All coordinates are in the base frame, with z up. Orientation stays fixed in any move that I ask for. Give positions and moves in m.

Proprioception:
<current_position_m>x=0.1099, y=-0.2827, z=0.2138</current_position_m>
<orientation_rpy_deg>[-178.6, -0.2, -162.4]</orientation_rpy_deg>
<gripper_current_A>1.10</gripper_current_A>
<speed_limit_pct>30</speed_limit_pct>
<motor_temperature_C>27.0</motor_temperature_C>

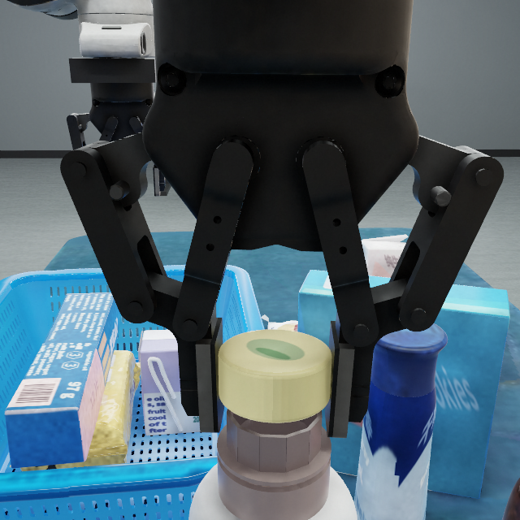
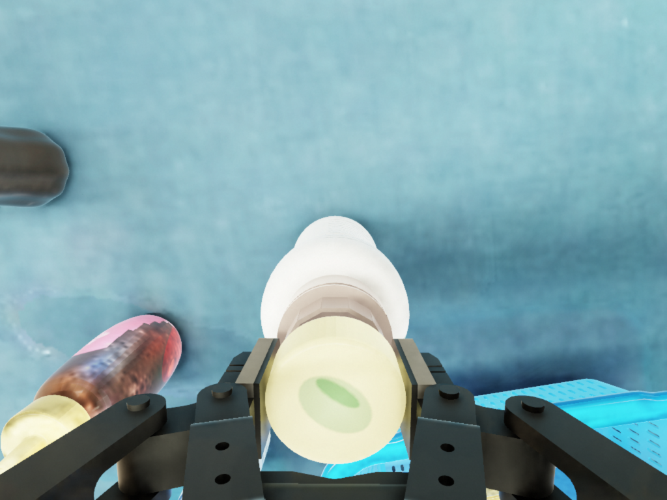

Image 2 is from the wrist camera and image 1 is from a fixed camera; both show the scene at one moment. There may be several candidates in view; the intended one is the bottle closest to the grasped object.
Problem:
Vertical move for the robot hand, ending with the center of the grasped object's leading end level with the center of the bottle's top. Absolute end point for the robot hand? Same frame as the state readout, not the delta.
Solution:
x=0.1099, y=-0.2827, z=0.2113
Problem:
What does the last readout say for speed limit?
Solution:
30%
